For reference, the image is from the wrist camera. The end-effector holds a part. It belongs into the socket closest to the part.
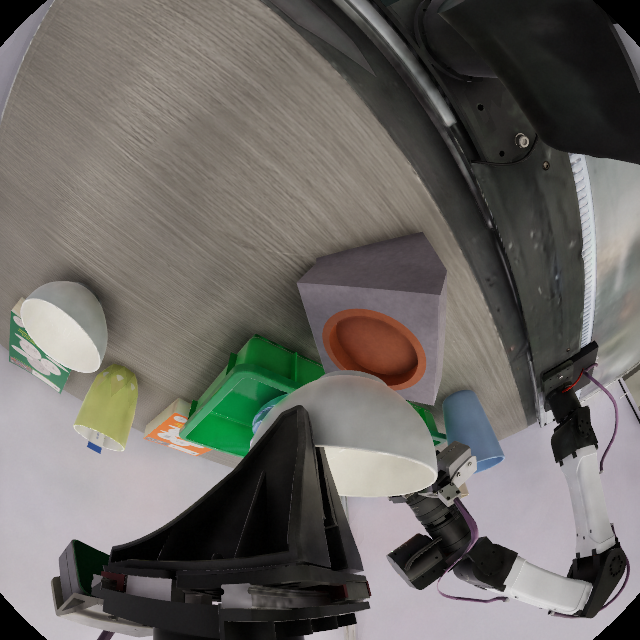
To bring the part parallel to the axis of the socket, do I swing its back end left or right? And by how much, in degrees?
Left, 18°
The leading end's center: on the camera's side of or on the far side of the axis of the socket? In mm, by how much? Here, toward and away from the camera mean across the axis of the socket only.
Far side, 0.1 mm
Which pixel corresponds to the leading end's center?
[351, 391]
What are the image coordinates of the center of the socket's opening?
[371, 354]
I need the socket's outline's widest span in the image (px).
94 px
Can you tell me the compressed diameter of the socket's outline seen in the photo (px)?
61 px
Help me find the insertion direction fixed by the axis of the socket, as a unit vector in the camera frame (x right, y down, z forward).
[0.47, -0.61, 0.64]
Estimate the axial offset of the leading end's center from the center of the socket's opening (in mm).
40.5 mm
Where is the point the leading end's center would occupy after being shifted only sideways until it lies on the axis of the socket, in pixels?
[352, 391]
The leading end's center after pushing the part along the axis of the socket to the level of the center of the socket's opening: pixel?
[371, 354]
